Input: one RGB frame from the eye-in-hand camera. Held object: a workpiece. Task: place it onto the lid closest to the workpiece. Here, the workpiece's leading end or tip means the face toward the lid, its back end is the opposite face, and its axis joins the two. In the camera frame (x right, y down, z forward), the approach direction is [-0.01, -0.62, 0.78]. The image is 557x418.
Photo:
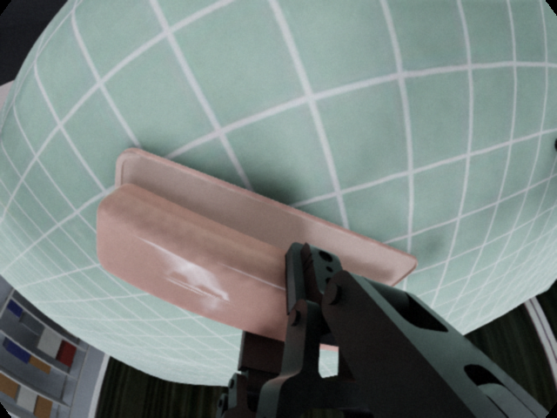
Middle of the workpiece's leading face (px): x=283, y=287

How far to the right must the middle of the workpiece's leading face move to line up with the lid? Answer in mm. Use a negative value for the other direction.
0.8
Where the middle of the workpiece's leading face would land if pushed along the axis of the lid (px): x=283, y=258

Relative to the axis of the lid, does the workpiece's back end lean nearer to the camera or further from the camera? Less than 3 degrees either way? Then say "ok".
Nearer

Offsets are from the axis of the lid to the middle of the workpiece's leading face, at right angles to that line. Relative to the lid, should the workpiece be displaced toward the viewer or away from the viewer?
Toward the viewer

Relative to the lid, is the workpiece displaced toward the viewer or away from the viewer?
Away from the viewer
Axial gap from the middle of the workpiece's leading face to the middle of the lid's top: 20.1 mm
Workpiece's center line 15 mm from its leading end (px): x=284, y=309
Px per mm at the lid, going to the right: 1.8
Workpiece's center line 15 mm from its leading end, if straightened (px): x=284, y=313
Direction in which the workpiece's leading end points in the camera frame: [0.00, -0.43, 0.90]
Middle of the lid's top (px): x=284, y=248
